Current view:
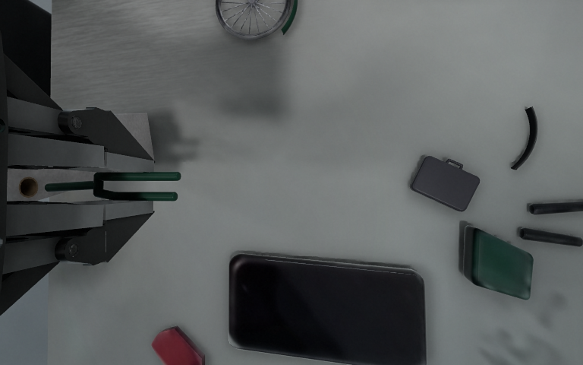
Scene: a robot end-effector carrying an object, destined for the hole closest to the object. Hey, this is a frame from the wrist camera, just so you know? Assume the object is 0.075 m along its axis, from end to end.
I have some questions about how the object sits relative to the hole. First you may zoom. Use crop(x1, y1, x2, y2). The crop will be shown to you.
crop(0, 140, 120, 260)
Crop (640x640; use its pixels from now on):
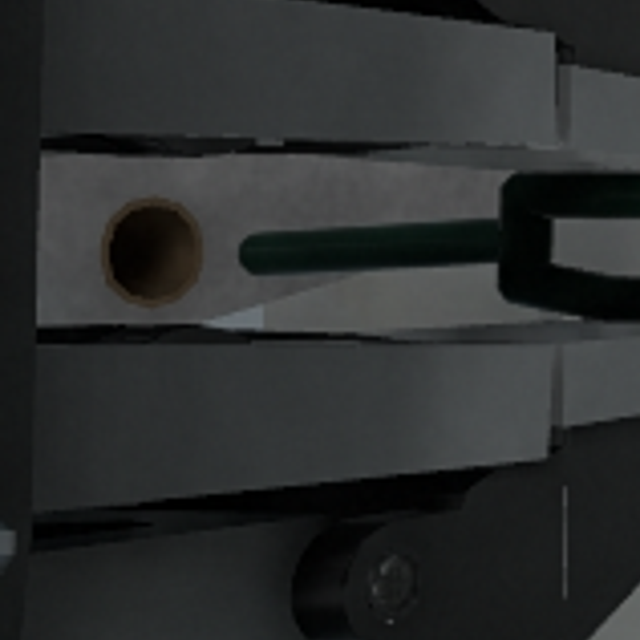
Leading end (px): (252,254)
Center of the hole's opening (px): (153,252)
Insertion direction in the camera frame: [-0.99, 0.01, 0.14]
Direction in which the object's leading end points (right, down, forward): [-0.99, 0.01, 0.16]
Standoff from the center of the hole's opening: 13.1 mm
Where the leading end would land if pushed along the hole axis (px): (137,255)
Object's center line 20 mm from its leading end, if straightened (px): (433,252)
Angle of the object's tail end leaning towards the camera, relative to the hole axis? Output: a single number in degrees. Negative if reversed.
1
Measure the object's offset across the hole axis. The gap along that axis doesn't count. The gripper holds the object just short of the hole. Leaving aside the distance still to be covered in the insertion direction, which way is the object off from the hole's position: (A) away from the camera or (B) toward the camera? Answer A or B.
B
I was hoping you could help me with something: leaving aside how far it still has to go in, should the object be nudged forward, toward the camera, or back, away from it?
back
